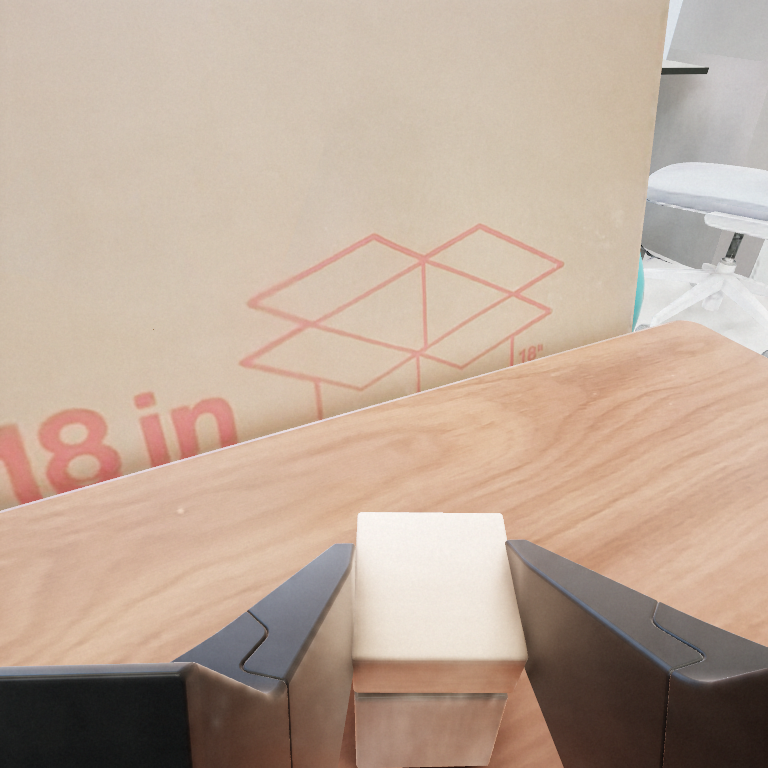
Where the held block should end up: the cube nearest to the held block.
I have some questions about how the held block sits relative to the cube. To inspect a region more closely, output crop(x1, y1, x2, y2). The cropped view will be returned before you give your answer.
crop(330, 488, 610, 768)
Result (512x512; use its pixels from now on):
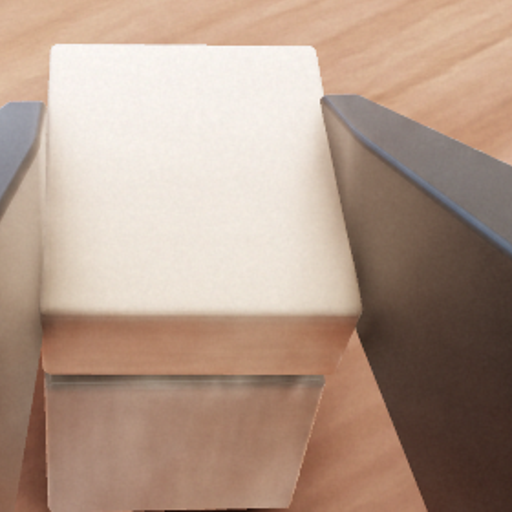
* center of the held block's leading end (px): [181, 235]
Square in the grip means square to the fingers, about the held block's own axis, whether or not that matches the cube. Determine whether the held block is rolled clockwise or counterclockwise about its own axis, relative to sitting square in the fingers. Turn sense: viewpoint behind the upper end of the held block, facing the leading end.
clockwise
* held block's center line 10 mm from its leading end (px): [187, 190]
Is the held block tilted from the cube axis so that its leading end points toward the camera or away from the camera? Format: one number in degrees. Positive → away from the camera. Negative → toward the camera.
+8
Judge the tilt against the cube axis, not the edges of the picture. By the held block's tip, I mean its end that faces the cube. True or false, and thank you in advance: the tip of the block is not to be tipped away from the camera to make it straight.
True
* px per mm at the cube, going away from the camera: 8.3
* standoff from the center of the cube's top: 4.1 mm
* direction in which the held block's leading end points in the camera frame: [0.00, 0.74, 0.67]
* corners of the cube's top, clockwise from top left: [50, 140], [282, 143], [329, 389], [42, 388]
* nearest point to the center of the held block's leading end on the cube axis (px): [178, 231]
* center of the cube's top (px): [175, 252]
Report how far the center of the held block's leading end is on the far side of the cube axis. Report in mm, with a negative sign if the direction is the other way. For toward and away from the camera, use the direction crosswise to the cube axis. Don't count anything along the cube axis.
-0.4
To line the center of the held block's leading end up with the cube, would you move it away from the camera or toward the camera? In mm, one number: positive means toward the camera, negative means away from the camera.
-0.4
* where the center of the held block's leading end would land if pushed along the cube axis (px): [178, 256]
